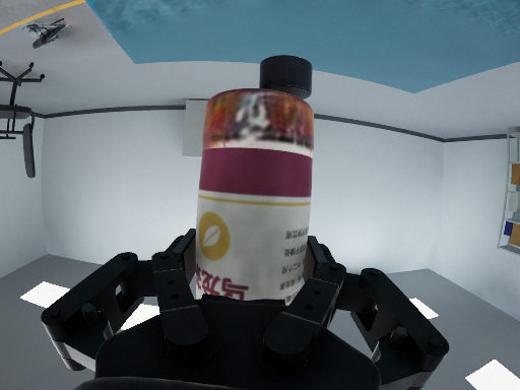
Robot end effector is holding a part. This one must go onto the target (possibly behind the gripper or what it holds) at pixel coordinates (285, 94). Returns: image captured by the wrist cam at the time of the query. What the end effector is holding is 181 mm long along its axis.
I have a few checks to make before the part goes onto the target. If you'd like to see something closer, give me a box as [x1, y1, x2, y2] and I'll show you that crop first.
[130, 50, 410, 330]
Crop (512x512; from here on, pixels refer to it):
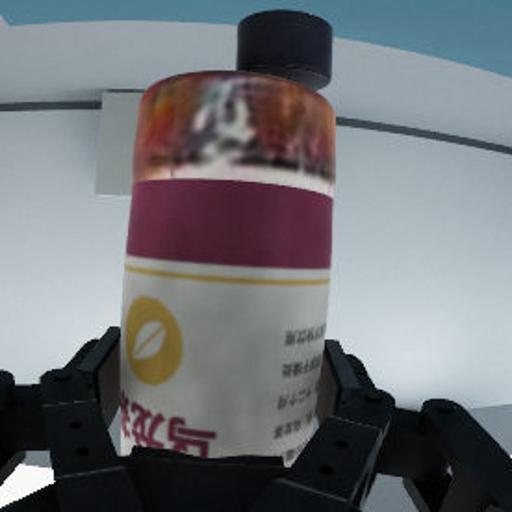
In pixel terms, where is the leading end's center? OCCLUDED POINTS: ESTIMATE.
(237, 99)
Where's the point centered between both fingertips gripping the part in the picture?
(222, 360)
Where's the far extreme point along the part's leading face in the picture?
(240, 123)
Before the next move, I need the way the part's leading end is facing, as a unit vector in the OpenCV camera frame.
[0.07, -1.00, -0.05]
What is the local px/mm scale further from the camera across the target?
0.9
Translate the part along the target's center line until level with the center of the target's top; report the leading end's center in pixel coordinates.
(238, 84)
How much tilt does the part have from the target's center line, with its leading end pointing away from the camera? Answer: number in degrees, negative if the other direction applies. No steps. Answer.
+3
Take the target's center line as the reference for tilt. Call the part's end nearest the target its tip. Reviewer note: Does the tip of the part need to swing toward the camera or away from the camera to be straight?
The tip needs to swing 3° toward the camera.
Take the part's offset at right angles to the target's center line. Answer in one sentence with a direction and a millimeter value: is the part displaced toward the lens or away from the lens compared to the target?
It is displaced 5 mm away from the lens.
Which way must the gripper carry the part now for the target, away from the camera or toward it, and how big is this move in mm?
Toward the camera, 5 mm.
